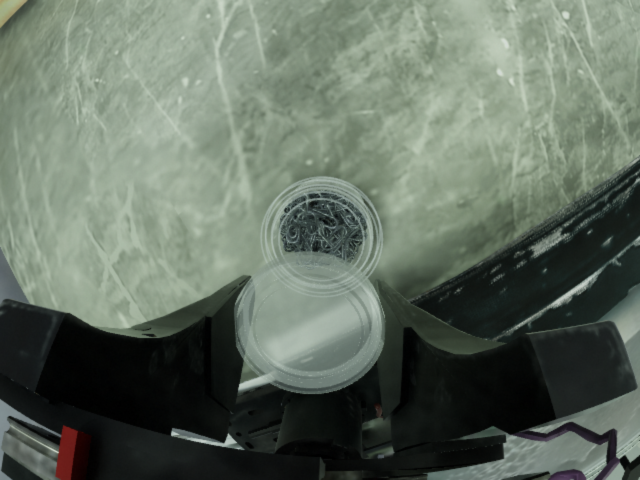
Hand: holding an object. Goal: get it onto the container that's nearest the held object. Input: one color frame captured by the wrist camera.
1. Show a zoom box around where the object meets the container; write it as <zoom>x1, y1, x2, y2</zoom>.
<zoom>150, 140, 490, 480</zoom>
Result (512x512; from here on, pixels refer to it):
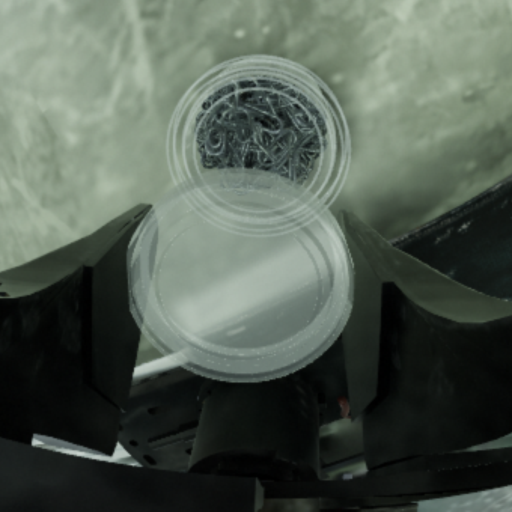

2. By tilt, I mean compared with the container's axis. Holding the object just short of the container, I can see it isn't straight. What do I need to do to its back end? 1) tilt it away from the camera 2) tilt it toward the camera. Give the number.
1

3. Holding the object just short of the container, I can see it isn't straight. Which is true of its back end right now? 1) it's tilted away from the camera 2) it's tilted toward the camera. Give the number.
2

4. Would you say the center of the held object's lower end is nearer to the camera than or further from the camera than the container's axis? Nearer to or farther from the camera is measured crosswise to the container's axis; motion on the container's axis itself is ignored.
Further

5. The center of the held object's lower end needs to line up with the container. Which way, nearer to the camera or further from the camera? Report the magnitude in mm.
24.0 mm nearer

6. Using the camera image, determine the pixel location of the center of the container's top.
[257, 153]

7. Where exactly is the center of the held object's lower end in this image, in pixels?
[240, 272]

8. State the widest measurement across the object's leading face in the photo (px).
215

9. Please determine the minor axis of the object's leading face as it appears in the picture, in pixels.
190

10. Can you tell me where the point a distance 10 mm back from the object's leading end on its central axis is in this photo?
[237, 289]

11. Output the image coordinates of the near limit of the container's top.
[271, 77]

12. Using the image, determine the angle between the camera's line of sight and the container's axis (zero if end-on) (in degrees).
16.8

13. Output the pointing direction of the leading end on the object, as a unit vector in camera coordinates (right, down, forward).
[0.04, -0.21, 0.98]

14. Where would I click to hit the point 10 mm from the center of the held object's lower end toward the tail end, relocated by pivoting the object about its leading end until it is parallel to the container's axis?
[237, 292]

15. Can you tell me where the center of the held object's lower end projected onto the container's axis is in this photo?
[250, 190]

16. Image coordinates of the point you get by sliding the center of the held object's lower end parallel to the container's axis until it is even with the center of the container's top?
[249, 221]
